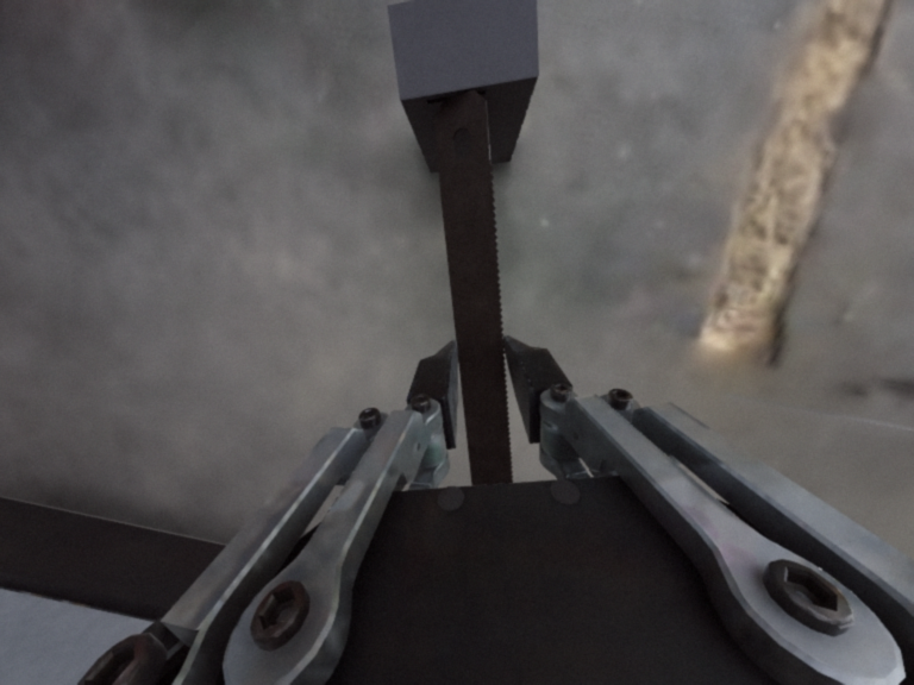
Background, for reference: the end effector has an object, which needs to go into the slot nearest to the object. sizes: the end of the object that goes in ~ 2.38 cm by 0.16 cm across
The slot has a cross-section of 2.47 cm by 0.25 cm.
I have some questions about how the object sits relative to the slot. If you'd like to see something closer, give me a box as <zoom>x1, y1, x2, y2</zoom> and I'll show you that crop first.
<zoom>290, 0, 590, 300</zoom>
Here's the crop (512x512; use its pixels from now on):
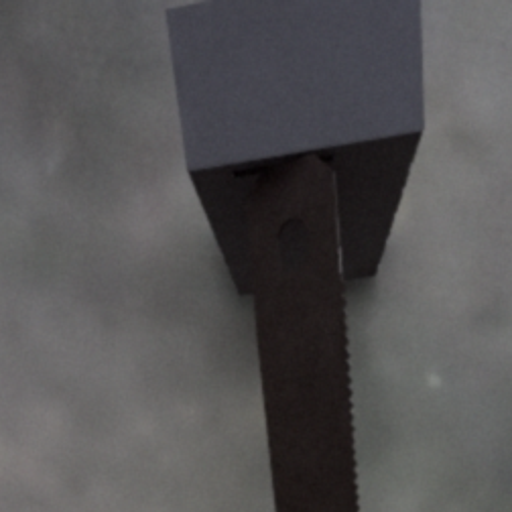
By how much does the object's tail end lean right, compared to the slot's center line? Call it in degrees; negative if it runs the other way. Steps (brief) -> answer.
Leading end at (286, 165)
50 mm back along its center line: (306, 387)
If it were straight, that would be at (307, 387)
The difference has a component of 1.0 px left
At about 3.76 px/mm, that's 1.0 / 3.76 = 0.3 mm
Its tail end leans asin(0.3 / 50) = 0° that way
=> 0
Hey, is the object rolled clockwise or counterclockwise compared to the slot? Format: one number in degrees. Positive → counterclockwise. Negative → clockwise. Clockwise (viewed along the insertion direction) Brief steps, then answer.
Across its leading end, its midline runs from (256, 178) to (319, 152)
Matched to the slot, that would run from (252, 171) to (321, 160)
So it's rolled about 20° counterclockwise
=> 20
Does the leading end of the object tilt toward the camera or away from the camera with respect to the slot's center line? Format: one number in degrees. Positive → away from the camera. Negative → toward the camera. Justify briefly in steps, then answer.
If it were straight, the object would be seen about 61° from end-on
It's seen about 61° from end-on
Its tail end leans 61 - 61 = 0°
=> 0
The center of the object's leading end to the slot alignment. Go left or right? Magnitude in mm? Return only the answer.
Left, 0.9 mm
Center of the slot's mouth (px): (283, 166)
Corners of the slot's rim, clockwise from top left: (232, 171), (334, 153), (333, 160), (233, 177)
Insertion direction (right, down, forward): [-0.11, -0.97, -0.23]
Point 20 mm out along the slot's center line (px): (291, 259)
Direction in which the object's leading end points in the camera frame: [-0.10, -0.97, -0.24]
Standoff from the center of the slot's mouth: 0.3 mm
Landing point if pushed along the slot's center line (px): (286, 164)
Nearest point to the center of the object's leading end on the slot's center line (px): (283, 167)
